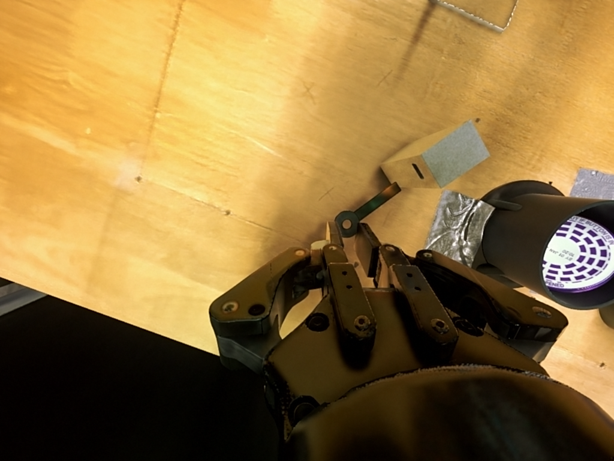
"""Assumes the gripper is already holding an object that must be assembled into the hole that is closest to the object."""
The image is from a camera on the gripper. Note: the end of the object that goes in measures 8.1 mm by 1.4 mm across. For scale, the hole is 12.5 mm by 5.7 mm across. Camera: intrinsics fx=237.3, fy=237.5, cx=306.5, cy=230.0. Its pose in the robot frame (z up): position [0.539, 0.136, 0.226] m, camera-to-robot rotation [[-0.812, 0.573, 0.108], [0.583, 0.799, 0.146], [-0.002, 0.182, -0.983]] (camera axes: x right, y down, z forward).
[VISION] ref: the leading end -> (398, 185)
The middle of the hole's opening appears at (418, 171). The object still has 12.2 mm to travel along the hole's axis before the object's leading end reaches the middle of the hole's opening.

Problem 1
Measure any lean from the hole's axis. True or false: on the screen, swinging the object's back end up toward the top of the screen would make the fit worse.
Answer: False

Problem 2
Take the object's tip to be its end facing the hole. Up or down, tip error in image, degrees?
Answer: Up 2°

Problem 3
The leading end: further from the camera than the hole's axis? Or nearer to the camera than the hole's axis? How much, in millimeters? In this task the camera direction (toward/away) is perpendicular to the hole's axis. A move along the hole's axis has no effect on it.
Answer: 10 mm further

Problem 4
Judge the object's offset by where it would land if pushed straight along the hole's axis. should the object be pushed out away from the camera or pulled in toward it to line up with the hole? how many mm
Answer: pulled in toward the camera, 10 mm

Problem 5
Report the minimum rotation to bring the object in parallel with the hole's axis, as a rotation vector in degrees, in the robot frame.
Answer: [0, 3, -1]

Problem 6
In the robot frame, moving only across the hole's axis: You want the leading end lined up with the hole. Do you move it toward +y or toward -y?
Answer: -y

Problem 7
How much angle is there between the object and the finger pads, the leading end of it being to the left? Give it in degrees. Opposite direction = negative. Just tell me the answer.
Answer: -51

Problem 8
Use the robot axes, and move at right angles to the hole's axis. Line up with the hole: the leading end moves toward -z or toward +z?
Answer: +z

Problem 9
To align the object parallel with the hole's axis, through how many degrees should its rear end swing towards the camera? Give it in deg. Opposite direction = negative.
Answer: -2

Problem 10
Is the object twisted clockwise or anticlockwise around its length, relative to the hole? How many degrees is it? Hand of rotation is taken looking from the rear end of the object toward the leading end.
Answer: Hard to tell from this view: probably between 8 deg clockwise and 33 deg anticlockwise. I'd look again from closer, or from another side.

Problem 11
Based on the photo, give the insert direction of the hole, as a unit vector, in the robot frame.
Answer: [-1.00, 0.00, 0.00]

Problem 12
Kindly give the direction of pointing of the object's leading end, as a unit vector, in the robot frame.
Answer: [-1.00, -0.02, -0.05]

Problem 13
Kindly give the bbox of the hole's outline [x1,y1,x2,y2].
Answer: [412, 163, 424, 179]

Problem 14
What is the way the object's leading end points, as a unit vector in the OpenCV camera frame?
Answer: [0.80, -0.60, -0.07]

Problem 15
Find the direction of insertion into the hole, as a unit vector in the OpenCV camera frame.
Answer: [0.81, -0.57, -0.11]

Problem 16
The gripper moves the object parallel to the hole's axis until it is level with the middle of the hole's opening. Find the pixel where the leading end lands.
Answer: (413, 175)
